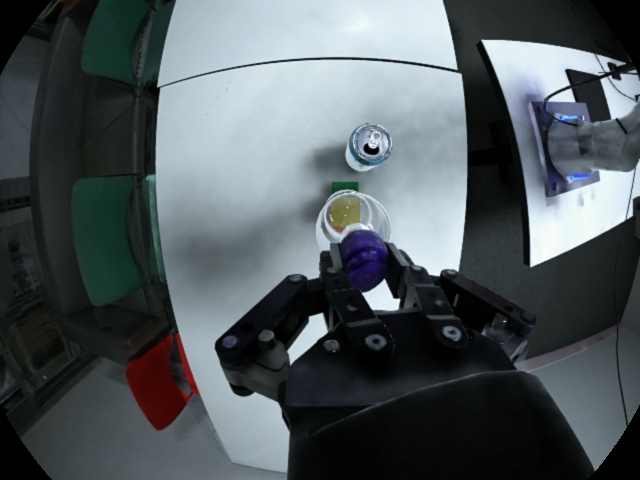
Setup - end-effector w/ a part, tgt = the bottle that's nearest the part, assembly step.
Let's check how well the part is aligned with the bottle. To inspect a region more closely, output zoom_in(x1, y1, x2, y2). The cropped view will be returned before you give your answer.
zoom_in(320, 200, 420, 300)
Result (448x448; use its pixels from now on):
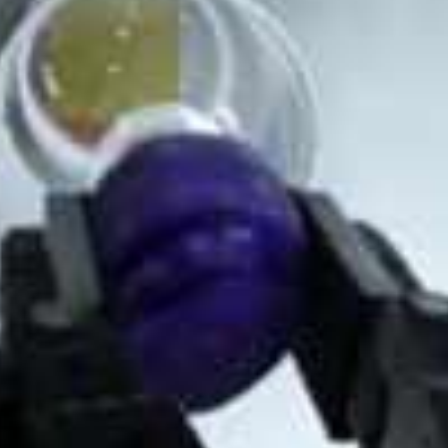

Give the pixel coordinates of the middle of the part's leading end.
(186, 223)

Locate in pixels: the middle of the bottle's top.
(171, 199)

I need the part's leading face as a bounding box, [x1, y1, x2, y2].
[82, 130, 289, 306]

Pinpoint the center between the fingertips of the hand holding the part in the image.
(183, 250)

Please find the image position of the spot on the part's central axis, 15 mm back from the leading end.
(202, 285)

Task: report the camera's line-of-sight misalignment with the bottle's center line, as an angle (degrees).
14

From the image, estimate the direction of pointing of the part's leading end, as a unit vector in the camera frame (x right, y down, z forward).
[-0.01, -0.55, 0.84]

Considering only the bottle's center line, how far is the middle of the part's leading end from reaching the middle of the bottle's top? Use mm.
Hard to tell from nearly end-on: probably 11 to 30 mm. A look from the side would settle it.

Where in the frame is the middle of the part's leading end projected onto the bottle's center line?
(180, 223)

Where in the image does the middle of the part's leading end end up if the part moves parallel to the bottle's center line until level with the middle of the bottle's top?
(177, 199)

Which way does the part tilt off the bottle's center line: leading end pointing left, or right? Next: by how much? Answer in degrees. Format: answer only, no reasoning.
4° left

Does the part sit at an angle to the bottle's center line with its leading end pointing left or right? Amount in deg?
4° left

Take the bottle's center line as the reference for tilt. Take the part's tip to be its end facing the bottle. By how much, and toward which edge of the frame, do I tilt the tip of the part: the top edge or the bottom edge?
20° toward the bottom edge

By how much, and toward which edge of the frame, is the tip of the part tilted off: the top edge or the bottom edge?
20° toward the top edge

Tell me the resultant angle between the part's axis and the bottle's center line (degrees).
21
